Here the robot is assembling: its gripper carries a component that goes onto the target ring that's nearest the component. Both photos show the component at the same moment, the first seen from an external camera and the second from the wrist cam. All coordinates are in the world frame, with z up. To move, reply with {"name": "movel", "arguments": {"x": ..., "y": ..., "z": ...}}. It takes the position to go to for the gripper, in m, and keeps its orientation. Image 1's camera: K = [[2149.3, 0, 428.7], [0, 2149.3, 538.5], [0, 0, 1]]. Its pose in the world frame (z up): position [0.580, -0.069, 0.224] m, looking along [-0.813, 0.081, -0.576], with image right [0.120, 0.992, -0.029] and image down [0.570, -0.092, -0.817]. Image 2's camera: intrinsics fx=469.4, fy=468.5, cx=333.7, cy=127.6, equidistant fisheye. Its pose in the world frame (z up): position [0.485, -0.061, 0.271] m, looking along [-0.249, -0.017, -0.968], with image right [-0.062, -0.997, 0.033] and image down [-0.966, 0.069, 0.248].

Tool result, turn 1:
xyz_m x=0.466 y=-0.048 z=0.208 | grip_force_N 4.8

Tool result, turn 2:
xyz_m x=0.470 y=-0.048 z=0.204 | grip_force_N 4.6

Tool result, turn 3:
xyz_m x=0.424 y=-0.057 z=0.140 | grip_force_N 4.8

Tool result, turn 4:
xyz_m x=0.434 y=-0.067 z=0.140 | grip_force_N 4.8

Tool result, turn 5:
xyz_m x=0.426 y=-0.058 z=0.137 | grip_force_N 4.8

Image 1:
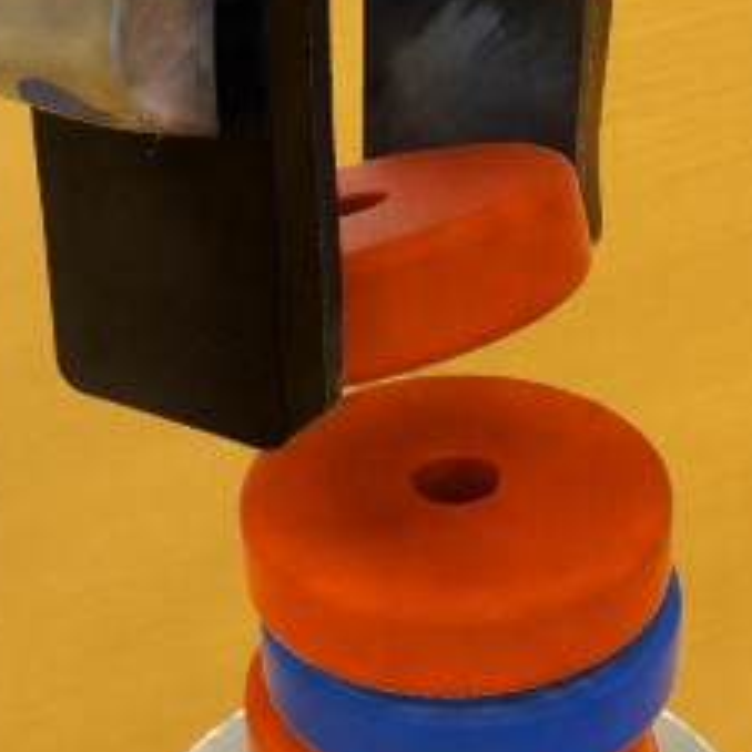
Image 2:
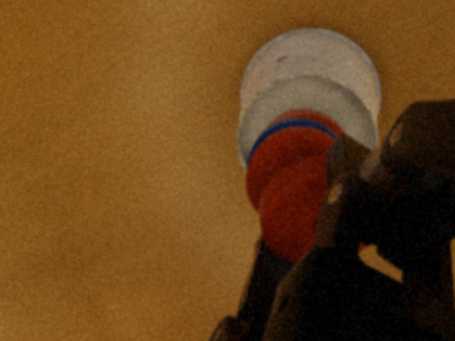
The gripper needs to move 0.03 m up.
{"name": "movel", "arguments": {"x": 0.426, "y": -0.058, "z": 0.167}}

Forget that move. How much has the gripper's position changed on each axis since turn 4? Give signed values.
x=-0.008 y=0.009 z=-0.003

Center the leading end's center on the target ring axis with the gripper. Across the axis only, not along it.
{"name": "movel", "arguments": {"x": 0.427, "y": -0.052, "z": 0.137}}

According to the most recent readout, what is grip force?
4.8 N
